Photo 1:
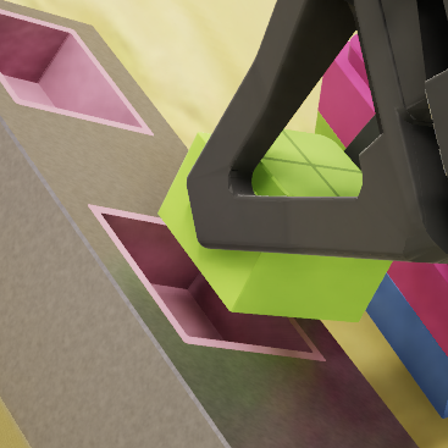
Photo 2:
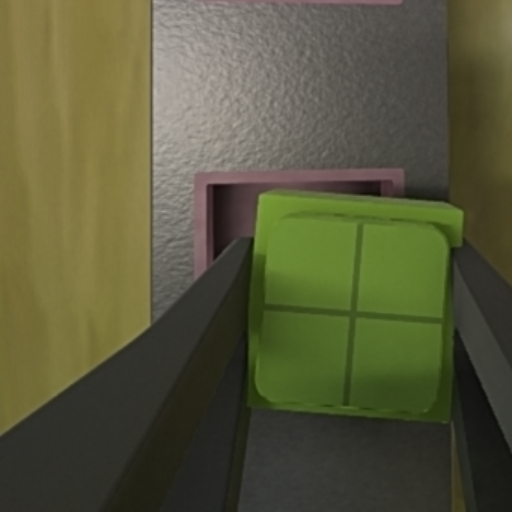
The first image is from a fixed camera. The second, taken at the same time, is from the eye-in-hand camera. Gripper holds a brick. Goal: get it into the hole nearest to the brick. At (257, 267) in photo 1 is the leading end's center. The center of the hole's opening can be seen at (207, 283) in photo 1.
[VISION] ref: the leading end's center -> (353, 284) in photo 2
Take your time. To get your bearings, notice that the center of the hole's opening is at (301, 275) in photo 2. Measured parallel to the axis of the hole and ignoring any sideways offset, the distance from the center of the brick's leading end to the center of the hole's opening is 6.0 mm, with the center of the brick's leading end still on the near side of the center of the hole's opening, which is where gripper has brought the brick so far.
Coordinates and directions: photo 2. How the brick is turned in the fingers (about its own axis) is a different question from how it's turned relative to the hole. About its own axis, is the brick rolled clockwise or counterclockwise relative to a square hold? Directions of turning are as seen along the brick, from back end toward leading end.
Clockwise
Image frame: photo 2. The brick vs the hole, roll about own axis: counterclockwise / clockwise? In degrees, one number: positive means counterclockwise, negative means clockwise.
-5
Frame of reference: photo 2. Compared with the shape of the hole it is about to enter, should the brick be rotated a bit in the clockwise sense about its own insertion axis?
No
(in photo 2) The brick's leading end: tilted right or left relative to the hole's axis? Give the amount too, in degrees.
Right, 7°
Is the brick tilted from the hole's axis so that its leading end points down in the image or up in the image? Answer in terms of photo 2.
Down
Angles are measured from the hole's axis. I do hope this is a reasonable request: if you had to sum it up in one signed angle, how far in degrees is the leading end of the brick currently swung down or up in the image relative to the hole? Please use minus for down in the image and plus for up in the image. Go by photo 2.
-4°
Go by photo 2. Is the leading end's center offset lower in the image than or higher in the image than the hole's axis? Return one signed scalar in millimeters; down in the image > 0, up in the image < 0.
0.5
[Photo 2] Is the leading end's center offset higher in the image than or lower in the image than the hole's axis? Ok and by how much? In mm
Lower, 0.5 mm
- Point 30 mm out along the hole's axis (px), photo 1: (293, 164)
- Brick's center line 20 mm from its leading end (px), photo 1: (302, 183)
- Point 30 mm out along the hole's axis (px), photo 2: (311, 323)
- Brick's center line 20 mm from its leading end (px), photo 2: (353, 307)
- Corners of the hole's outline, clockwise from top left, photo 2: (206, 183), (393, 179), (394, 364), (206, 375)
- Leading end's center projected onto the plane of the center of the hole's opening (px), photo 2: (349, 276)
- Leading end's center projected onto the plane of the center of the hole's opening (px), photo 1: (241, 290)
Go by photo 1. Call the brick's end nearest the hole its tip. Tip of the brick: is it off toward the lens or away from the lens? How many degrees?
Away from the lens, 3°
